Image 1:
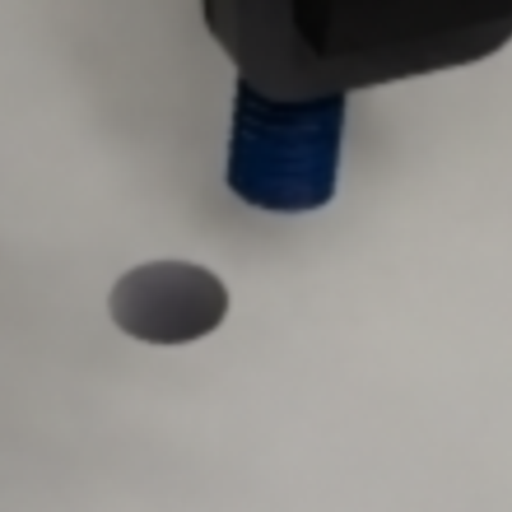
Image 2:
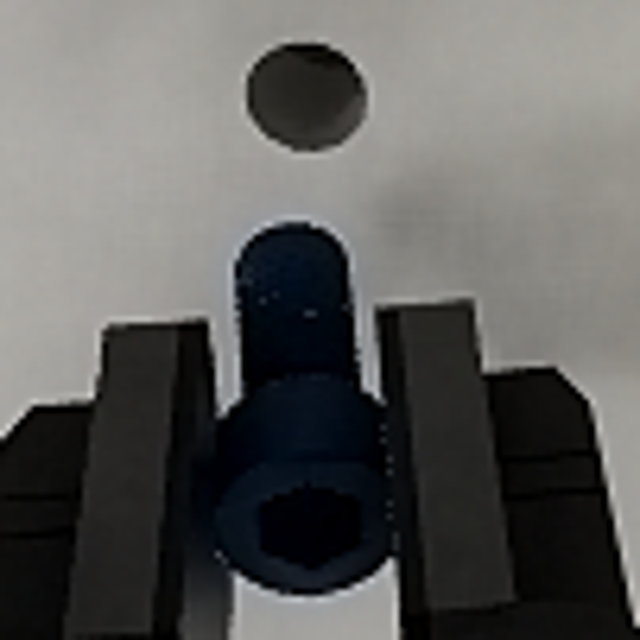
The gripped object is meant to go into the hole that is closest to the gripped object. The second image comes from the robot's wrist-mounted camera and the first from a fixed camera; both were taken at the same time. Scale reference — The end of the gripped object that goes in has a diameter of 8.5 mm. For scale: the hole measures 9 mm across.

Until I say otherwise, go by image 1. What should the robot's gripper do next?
Swing the gripped object's tail end 4° left and 11° to the near side, pivoting on its leading end. Shift the gripped object 8 mm left and 3 mm to the near side. Then slide it straight in.
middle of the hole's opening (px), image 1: (167, 300)
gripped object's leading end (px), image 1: (280, 185)
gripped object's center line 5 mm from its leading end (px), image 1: (285, 127)
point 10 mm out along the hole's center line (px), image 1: (166, 202)
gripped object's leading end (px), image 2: (291, 263)
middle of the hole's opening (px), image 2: (306, 97)
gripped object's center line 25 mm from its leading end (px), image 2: (306, 490)
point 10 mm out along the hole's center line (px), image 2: (289, 161)
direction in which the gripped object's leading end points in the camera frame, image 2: [-0.12, -0.55, 0.83]
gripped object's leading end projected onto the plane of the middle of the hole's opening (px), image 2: (307, 200)
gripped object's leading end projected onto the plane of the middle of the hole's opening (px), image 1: (277, 277)
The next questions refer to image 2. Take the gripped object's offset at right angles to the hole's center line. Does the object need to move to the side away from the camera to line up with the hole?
No
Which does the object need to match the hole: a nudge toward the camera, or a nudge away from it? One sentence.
It needs a nudge toward the camera.
